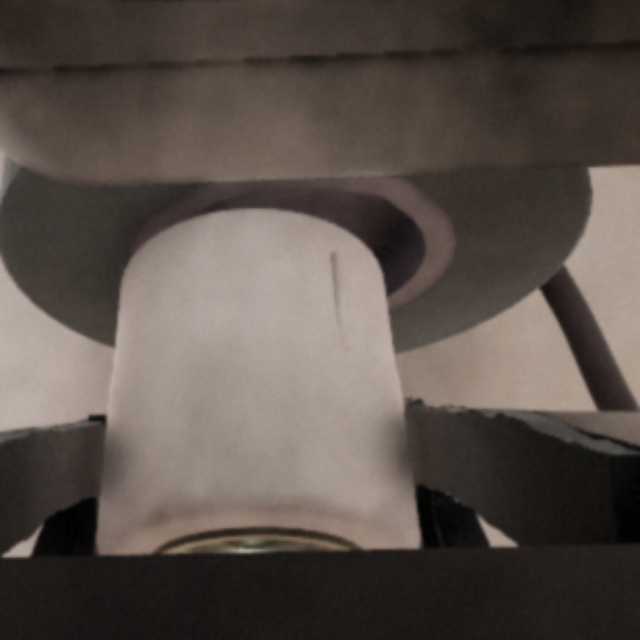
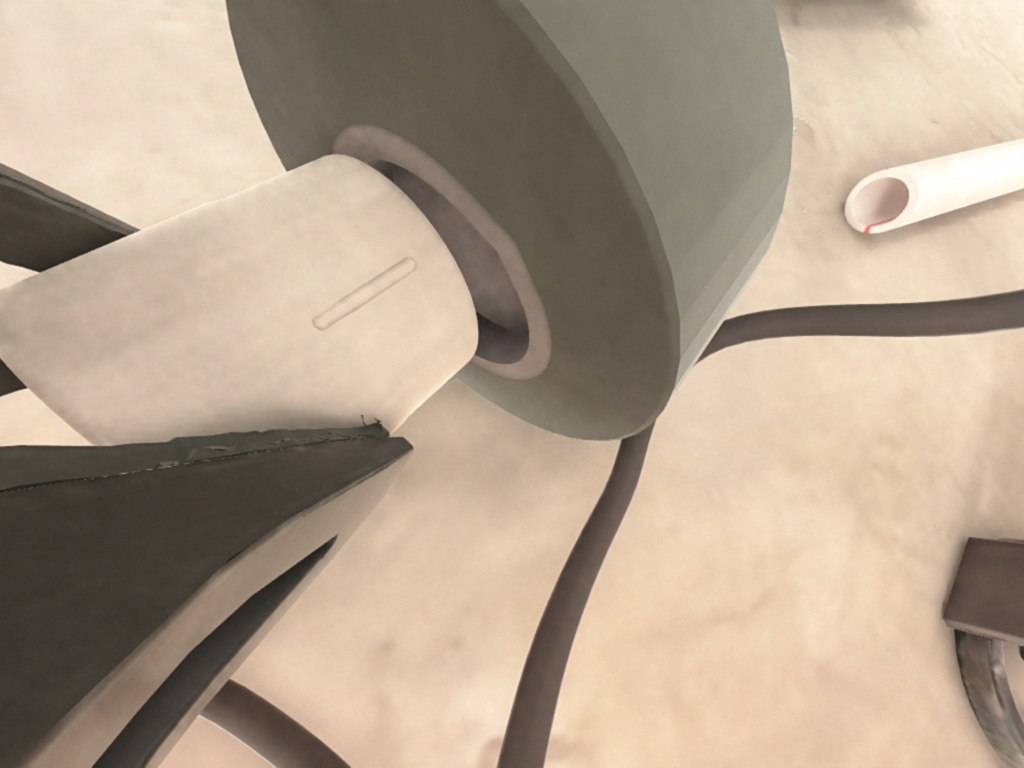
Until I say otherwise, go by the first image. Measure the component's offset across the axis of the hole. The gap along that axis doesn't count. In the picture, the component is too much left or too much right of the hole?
Too much left
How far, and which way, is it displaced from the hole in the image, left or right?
6 mm left
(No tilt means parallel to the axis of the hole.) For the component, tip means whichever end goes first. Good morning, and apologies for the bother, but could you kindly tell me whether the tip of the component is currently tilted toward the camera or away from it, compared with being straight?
Away
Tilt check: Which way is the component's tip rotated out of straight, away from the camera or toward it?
The tip is rotated 7° away from the camera.
